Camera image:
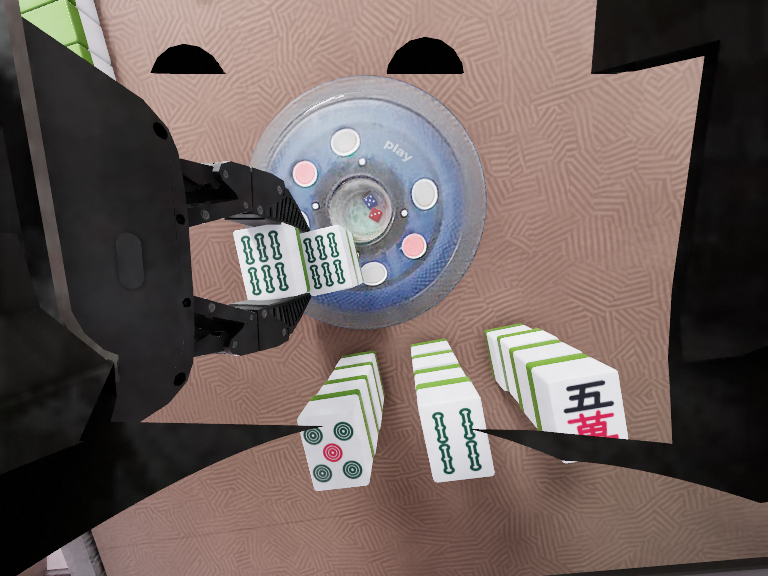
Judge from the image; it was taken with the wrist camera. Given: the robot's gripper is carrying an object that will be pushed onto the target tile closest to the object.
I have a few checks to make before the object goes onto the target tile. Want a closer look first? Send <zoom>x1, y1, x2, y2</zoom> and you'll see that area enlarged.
<zoom>160, 120, 400, 360</zoom>
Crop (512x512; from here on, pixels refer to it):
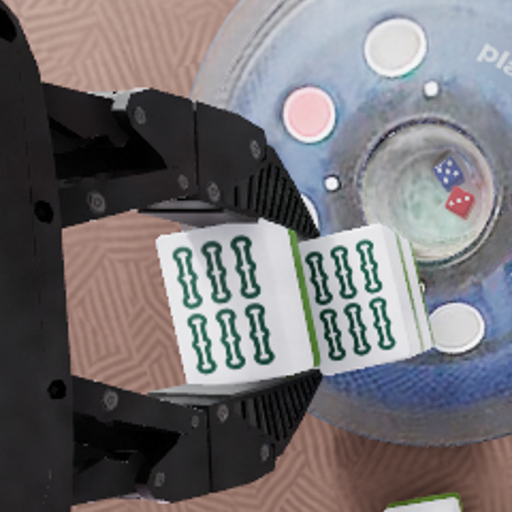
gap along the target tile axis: 3 mm
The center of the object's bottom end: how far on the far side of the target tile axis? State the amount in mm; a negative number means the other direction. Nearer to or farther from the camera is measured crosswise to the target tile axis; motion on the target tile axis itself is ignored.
31
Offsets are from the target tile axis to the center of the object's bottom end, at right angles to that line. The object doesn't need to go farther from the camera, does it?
No, it doesn't.
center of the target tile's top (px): (350, 301)
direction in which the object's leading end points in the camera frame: [0.06, -0.10, 0.99]
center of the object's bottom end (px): (262, 306)
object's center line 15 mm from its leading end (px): (240, 306)
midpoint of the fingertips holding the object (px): (292, 306)
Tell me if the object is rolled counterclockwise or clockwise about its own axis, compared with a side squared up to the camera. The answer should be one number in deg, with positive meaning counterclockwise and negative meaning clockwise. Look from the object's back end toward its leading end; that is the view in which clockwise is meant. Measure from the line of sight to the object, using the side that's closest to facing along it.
10
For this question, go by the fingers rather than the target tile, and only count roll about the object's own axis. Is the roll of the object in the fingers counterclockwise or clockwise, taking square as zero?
counterclockwise
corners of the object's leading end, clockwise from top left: (201, 246), (296, 228), (323, 365), (230, 381)
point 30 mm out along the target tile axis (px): (316, 299)
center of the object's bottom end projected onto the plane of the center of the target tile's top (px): (267, 306)
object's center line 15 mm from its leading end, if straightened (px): (239, 306)
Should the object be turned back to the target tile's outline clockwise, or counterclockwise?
counterclockwise
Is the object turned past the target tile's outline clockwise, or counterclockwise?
clockwise
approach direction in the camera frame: [0.08, -0.10, 0.99]
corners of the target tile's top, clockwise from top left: (287, 244), (381, 221), (413, 357), (320, 377)
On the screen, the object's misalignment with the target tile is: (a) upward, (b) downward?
(b) downward
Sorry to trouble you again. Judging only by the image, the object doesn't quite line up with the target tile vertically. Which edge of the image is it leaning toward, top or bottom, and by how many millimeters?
Bottom, 3 mm
